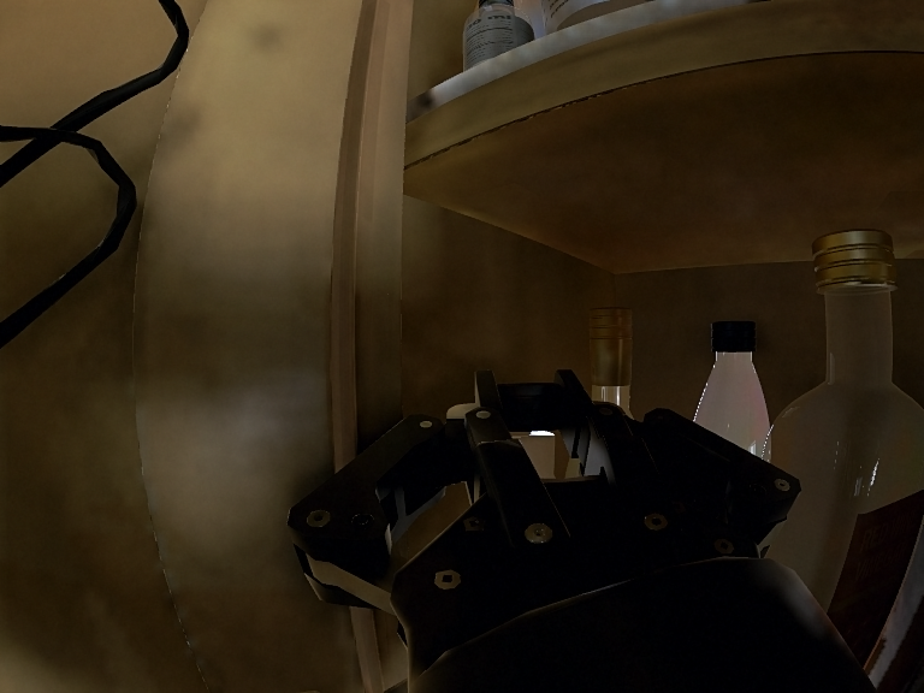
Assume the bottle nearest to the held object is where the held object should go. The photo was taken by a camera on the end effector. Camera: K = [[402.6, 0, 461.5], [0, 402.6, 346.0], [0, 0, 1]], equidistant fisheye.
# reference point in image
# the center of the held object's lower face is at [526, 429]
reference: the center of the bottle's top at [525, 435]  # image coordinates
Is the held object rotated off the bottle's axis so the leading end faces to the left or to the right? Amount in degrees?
right, 1 degree

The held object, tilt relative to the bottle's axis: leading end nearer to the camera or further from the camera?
nearer

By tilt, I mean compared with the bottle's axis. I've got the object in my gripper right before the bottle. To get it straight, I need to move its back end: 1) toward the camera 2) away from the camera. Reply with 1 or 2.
1

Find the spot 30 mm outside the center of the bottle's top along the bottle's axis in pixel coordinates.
[525, 364]

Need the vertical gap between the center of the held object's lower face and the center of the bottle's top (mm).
2.6 mm

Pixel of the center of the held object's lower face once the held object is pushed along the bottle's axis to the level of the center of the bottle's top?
[525, 435]
